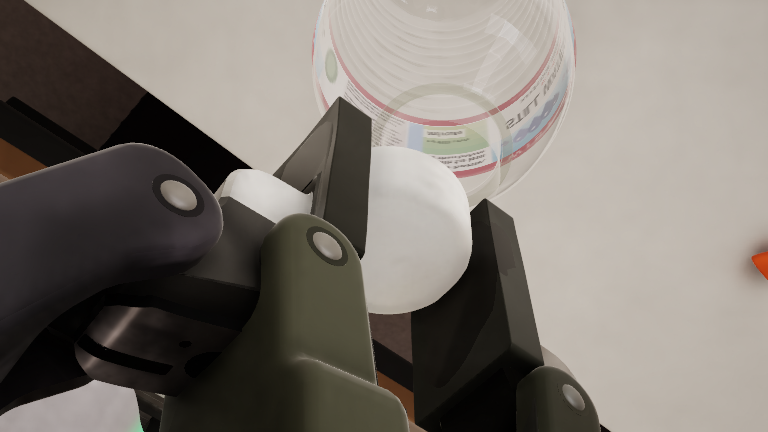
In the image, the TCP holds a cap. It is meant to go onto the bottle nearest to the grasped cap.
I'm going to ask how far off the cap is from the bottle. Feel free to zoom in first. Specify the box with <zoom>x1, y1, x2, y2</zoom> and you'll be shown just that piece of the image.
<zoom>220, 0, 600, 380</zoom>
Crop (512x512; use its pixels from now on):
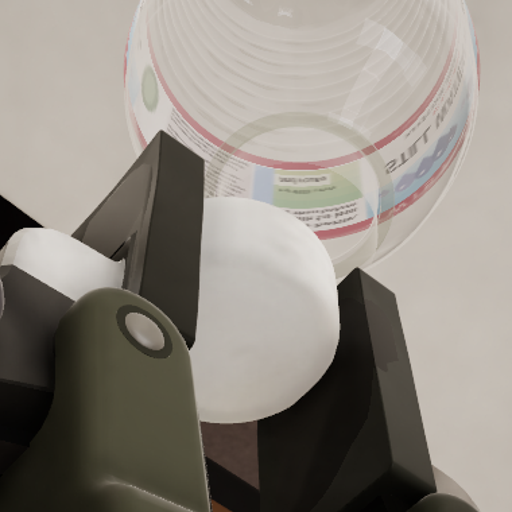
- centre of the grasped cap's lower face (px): [226, 290]
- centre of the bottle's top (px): [294, 237]
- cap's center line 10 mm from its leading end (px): [226, 336]
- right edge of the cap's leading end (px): [334, 297]
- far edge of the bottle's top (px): [285, 307]
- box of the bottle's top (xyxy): [213, 163, 377, 306]
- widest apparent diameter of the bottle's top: 164 px
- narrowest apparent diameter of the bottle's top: 143 px
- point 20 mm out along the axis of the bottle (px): [289, 317]
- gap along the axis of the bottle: 10 mm
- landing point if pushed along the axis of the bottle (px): [232, 252]
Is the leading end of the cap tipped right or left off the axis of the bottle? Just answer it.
left
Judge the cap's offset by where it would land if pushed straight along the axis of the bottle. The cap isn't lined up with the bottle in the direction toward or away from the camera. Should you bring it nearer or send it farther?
Nearer
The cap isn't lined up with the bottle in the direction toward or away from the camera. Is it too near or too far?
Too far
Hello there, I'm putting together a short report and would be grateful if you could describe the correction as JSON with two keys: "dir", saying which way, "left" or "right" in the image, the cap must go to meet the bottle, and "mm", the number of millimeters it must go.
{"dir": "right", "mm": 8}
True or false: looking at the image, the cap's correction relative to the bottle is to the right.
True
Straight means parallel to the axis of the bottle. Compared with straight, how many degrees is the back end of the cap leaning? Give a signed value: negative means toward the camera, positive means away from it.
+2.1°
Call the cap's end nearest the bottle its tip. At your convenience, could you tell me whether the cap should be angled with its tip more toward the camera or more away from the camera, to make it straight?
Away
